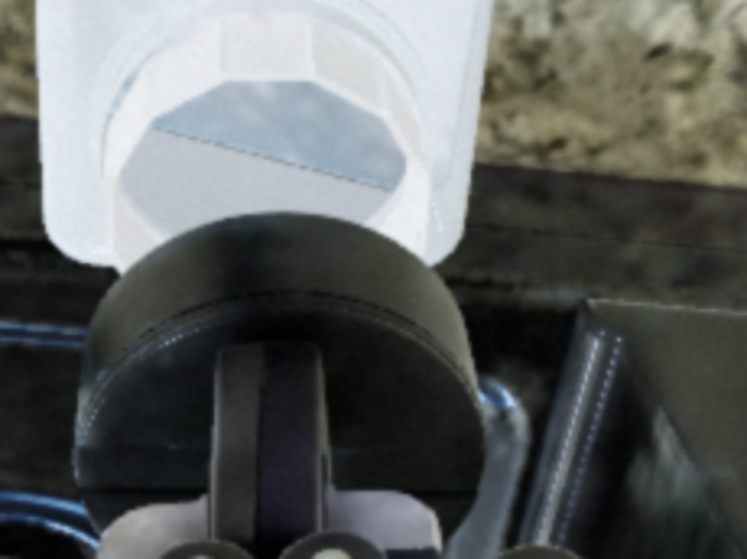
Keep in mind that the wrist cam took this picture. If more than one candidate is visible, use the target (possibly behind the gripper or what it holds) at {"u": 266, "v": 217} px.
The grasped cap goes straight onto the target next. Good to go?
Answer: No. Swing the grasped cap's tail end 4° toward the camera, pivoting on its leading end. Shift the grasped cap 14 mm toward the camera. Then guide it straight on.
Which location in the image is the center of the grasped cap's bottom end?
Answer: (275, 366)
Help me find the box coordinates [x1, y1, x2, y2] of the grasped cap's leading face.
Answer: [82, 208, 466, 503]
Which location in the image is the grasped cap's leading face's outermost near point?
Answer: (268, 208)
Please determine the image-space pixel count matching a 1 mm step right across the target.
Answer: 6.8
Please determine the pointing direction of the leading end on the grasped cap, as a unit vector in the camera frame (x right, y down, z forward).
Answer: [-0.04, -0.58, 0.82]
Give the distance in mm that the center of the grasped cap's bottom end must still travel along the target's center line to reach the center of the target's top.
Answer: 17 mm
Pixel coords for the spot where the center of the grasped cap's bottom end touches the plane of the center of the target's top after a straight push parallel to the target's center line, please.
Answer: (272, 297)
